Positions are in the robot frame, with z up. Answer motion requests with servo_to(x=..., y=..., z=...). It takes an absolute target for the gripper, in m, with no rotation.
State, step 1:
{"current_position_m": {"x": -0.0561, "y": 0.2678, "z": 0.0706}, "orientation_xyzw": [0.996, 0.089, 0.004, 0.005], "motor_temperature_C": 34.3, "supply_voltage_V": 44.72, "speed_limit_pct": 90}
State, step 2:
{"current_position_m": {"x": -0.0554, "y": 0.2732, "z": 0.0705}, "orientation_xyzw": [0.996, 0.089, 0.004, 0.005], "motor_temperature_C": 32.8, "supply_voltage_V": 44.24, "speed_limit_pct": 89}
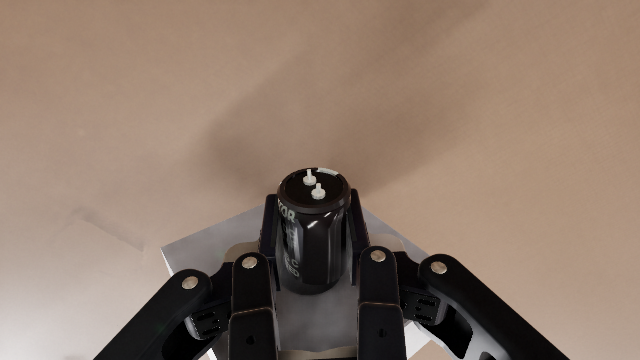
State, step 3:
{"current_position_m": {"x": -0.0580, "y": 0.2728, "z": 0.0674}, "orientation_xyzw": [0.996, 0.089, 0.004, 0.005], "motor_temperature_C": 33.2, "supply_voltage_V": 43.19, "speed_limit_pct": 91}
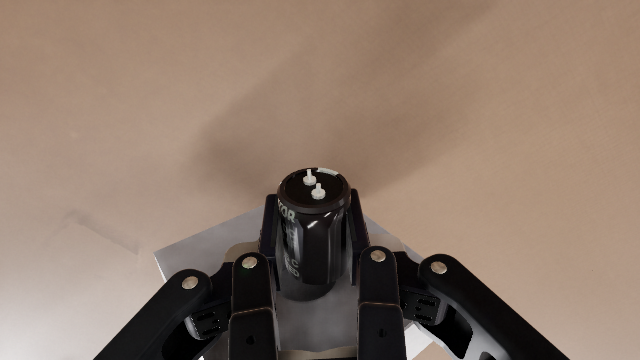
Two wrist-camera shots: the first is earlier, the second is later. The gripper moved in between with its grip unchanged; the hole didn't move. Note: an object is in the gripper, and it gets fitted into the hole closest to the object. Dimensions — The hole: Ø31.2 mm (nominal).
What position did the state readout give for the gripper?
{"x": -0.0580, "y": 0.2728, "z": 0.0674}
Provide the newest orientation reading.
[0.996, 0.089, 0.004, 0.005]
